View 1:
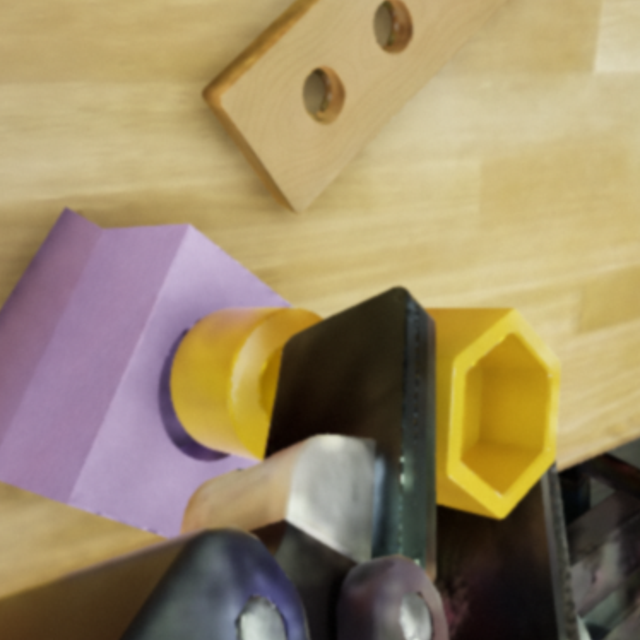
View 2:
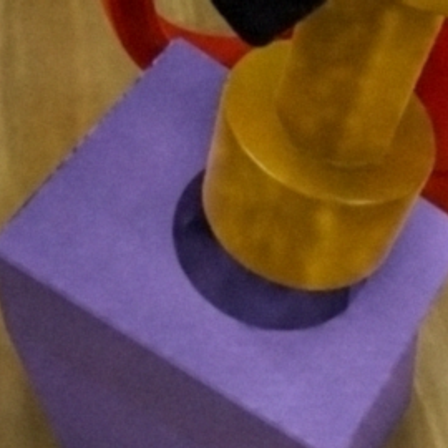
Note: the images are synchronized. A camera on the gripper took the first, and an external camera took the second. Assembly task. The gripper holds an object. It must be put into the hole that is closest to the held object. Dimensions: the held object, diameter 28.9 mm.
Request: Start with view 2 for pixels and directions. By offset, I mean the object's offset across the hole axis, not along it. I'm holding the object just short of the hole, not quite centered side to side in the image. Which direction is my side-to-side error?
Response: Rightward.
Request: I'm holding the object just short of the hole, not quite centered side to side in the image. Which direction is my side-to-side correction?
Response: Leftward.
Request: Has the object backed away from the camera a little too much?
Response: Yes
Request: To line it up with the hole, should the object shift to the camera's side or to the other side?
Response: the camera's side
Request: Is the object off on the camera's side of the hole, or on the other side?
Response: the other side
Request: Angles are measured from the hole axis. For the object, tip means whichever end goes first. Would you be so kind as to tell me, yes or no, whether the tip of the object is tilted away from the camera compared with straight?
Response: No
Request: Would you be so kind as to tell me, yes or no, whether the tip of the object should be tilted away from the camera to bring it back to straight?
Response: Yes
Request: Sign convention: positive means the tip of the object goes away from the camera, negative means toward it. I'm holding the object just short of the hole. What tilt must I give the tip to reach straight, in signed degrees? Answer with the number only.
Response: 9
